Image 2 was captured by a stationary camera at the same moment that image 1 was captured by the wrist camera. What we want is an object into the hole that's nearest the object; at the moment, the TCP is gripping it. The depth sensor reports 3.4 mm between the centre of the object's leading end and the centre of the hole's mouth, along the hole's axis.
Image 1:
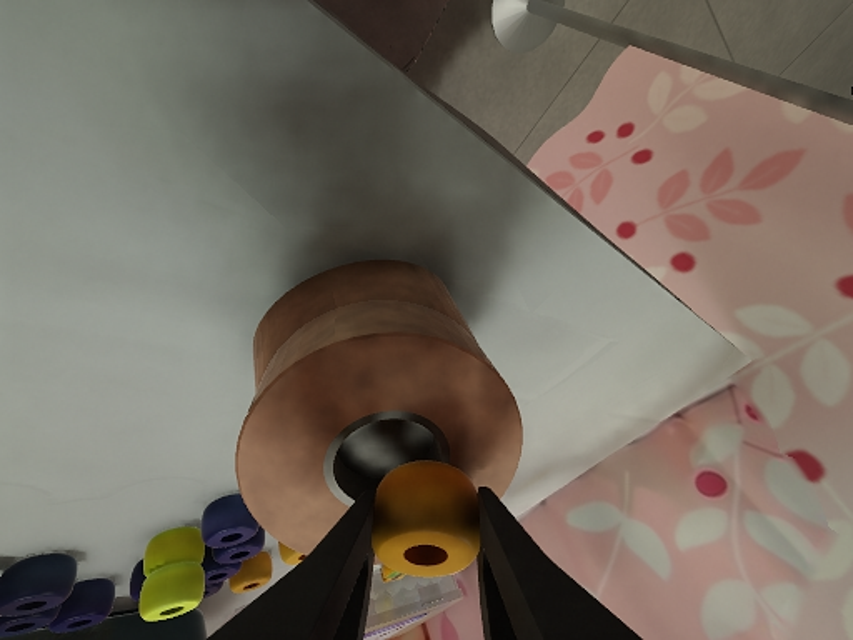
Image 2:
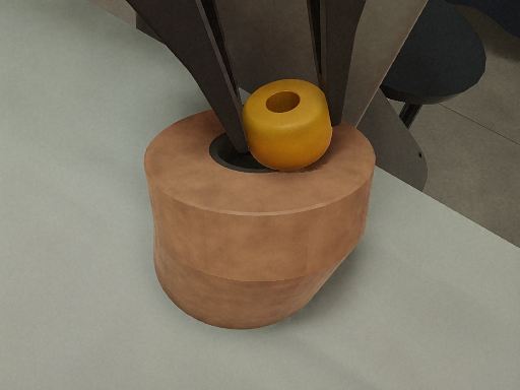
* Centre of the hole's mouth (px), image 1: (388, 464)
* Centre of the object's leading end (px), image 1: (427, 485)
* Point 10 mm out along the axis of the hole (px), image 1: (392, 492)
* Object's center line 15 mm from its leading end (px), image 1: (425, 541)
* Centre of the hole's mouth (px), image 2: (259, 147)
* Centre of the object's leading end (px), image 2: (291, 145)
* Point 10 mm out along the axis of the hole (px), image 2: (259, 120)
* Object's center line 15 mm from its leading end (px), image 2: (284, 110)
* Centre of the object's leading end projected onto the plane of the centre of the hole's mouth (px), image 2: (290, 154)
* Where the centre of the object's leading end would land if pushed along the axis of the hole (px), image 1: (425, 476)
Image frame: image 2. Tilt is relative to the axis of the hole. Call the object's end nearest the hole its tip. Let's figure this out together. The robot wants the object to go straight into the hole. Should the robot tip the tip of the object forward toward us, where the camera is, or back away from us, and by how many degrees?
Forward toward us, 14 degrees.
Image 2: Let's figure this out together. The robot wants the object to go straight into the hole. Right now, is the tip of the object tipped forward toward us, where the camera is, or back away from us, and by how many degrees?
Back away from us, 14 degrees.
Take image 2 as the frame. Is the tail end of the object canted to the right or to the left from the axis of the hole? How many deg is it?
Left, 10°
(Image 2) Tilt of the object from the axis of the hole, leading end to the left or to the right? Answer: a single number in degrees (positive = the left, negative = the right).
-10
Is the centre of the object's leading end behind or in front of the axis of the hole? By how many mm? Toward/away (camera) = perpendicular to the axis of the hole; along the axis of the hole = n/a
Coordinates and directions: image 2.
In front, 5 mm
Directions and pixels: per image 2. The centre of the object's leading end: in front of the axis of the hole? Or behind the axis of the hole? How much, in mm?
In front, 5 mm
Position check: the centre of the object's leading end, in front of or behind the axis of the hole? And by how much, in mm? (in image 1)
Behind, 7 mm
